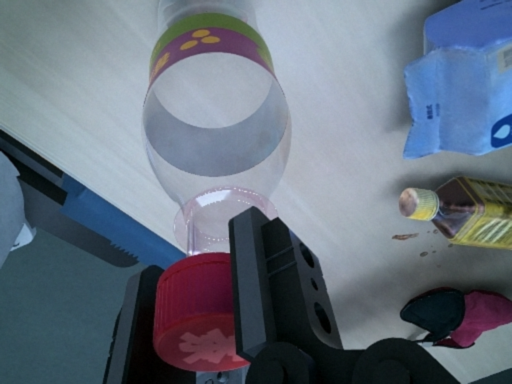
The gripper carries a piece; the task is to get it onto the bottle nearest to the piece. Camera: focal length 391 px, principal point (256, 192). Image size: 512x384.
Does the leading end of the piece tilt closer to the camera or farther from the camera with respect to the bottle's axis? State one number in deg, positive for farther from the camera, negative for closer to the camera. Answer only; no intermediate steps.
0

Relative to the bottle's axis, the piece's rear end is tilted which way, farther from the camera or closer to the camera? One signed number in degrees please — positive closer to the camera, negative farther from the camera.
0

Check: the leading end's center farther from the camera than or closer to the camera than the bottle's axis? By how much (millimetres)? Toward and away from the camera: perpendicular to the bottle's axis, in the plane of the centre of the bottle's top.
2.9 mm closer
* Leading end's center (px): (214, 287)
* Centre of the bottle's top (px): (230, 267)
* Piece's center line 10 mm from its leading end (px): (215, 322)
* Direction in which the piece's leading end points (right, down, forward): [-0.10, -0.67, 0.74]
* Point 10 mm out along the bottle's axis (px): (233, 297)
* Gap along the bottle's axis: 8.4 mm
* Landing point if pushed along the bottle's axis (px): (213, 262)
